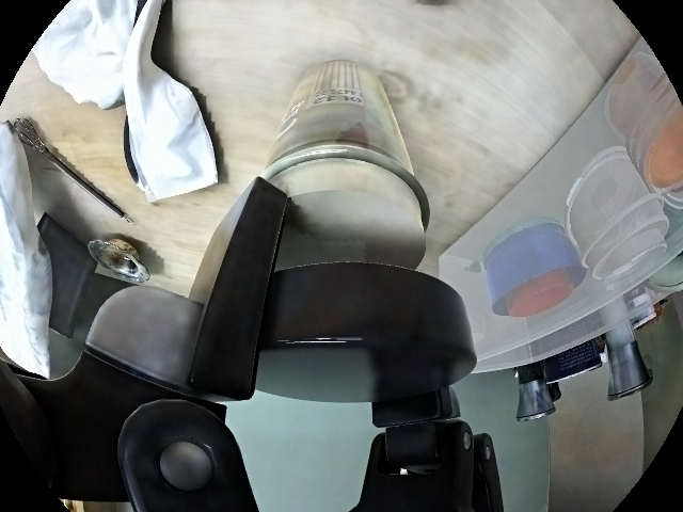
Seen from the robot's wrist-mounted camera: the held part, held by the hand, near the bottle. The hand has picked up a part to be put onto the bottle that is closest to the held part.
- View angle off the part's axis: 67°
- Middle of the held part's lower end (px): (346, 334)
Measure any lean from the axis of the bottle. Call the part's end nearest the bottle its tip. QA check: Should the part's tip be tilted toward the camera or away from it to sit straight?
The tip should be tilted 7° toward the camera.
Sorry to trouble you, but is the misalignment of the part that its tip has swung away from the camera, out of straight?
Yes
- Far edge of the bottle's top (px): (336, 295)
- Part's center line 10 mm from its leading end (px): (346, 380)
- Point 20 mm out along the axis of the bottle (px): (334, 336)
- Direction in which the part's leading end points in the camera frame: [0.01, -0.76, 0.65]
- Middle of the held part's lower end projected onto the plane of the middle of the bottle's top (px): (346, 256)
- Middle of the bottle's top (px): (336, 257)
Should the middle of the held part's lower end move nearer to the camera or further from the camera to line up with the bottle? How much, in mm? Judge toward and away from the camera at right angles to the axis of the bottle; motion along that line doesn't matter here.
Further, 0.6 mm
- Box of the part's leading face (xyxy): [228, 260, 465, 366]
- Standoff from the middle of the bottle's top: 19.8 mm
